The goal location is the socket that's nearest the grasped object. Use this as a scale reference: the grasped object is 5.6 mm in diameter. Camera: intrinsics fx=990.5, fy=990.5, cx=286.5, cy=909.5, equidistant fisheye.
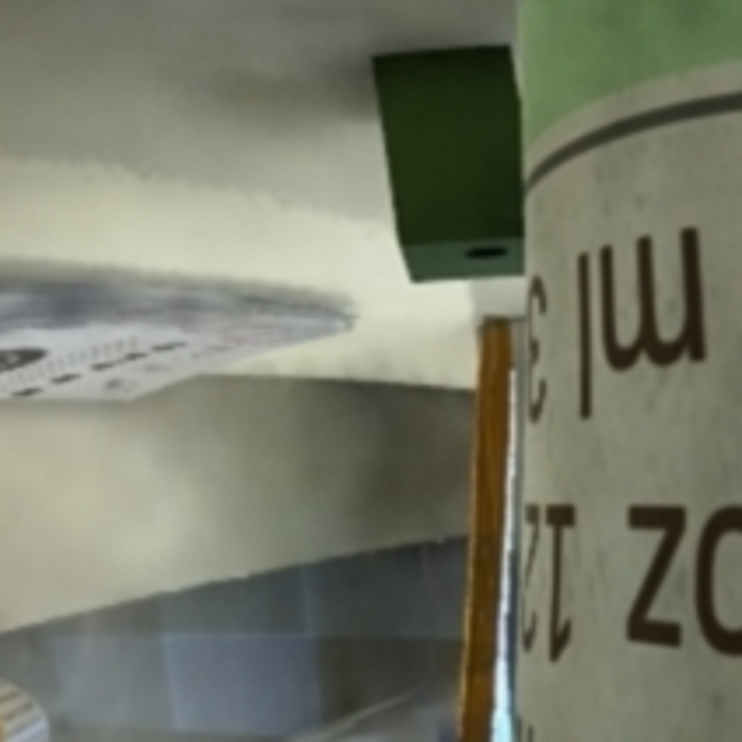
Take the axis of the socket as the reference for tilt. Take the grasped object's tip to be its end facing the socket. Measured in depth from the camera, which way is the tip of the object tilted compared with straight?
Away from the camera

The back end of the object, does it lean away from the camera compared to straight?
No

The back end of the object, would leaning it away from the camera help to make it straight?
Yes

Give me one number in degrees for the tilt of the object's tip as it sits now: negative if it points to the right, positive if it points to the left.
-7°

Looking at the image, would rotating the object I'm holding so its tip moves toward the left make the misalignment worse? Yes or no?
No
